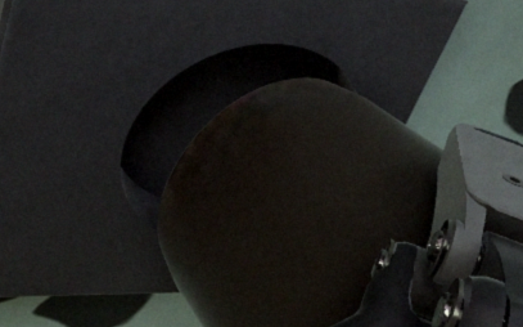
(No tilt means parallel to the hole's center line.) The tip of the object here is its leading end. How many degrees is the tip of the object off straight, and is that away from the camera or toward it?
5°, toward the camera
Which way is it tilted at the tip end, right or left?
left
